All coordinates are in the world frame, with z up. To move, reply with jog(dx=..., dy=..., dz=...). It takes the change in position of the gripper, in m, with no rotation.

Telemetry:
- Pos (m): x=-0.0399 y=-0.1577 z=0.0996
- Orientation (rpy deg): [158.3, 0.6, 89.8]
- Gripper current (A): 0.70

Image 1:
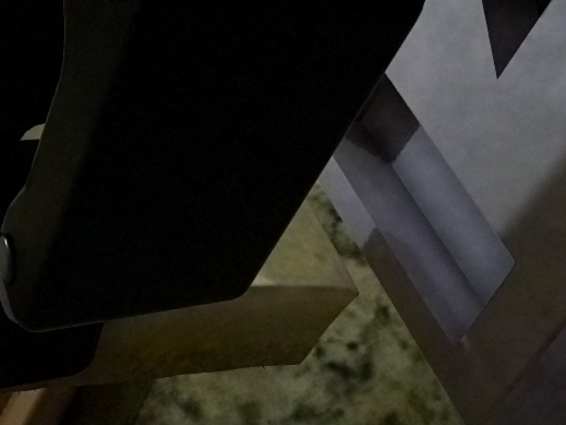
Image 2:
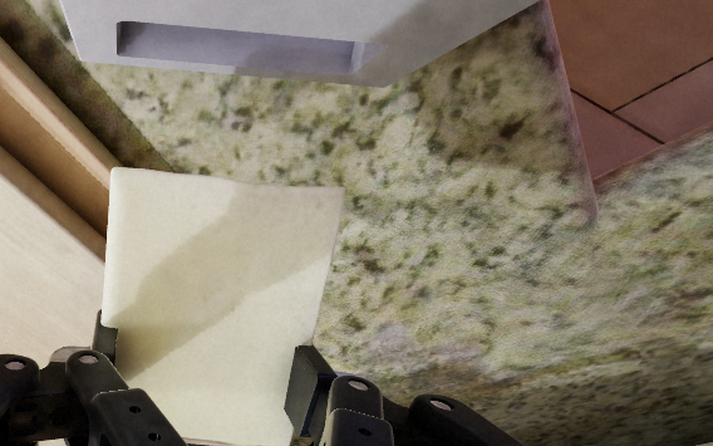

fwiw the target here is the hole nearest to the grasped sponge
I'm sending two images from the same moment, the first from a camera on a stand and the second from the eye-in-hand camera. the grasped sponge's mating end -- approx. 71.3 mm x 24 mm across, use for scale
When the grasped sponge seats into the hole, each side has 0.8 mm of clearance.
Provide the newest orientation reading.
[158.3, 0.6, 89.8]
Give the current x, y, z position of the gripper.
x=-0.0399 y=-0.1577 z=0.0996
